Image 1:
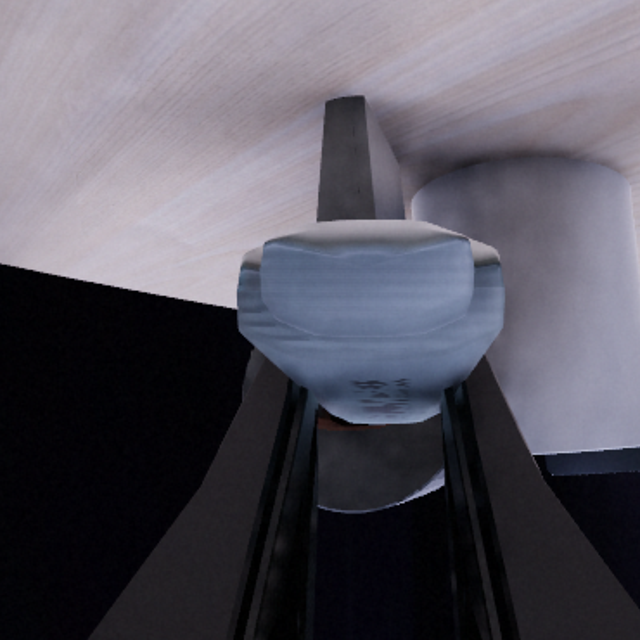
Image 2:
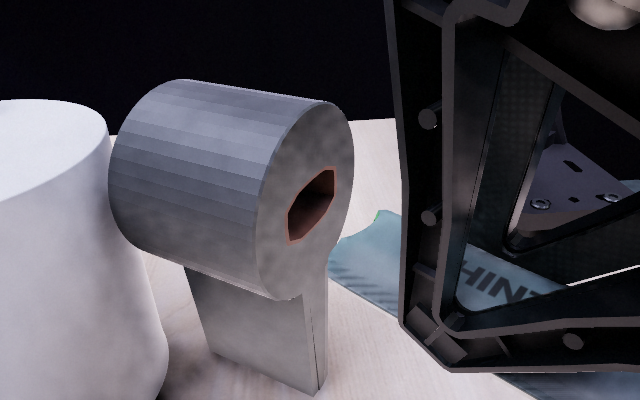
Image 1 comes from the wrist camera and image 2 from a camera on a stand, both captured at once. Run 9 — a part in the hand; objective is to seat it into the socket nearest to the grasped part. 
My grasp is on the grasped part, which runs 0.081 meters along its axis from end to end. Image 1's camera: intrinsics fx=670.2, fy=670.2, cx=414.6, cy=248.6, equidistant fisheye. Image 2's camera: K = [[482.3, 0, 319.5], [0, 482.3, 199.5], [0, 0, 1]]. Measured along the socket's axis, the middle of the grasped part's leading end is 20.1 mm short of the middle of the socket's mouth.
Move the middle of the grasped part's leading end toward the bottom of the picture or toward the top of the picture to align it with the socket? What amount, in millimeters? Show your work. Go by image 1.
Leading end at (385, 392), socket at (349, 394)
Gap along the axis ≈ 20.1 mm
Pushed straight in, it lands at (405, 399)
Its miss has a component of 5.3 px toward the bottom of the picture
Scale that way ≈ 4.25 px/mm
Offset = 5.3 / 4.25 = 1.2 mm
Final answer: Up, 1.2 mm
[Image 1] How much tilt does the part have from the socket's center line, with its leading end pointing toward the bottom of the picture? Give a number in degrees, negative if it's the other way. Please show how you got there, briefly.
Leading end at (385, 392)
50 mm back along its center line: (377, 341)
If it were straight, that would be at (299, 357)
The difference has a component of 15.8 px toward the top of the picture
At about 7.59 px/mm, that's 15.8 / 7.59 = 2.1 mm
Its rear end leans asin(2.1 / 50) = 2° that way, so its leading end points toward the bottom of the picture
Final answer: 2
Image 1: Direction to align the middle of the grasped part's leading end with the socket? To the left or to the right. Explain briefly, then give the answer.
Leading end at (385, 392), socket at (349, 394)
Gap along the axis ≈ 20.1 mm
Pushed straight in, it lands at (405, 399)
Its miss has a component of 55.9 px to the right
Scale that way ≈ 4.18 px/mm
Offset = 55.9 / 4.18 = 13.4 mm
Final answer: Left
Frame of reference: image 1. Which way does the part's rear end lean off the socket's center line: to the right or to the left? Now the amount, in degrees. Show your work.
Leading end at (385, 392)
50 mm back along its center line: (377, 341)
If it were straight, that would be at (299, 357)
The difference has a component of 75.2 px to the right
At about 7.36 px/mm, that's 75.2 / 7.36 = 10.2 mm
Its rear end leans asin(10.2 / 50) = 12° that way, so its leading end points to the left
Final answer: Right, 12°
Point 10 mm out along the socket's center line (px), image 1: (336, 390)
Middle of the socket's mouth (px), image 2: (312, 203)
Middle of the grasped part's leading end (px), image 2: (359, 244)
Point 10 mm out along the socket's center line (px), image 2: (345, 212)
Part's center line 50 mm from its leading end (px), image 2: (582, 354)
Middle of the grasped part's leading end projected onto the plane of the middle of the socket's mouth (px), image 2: (287, 223)
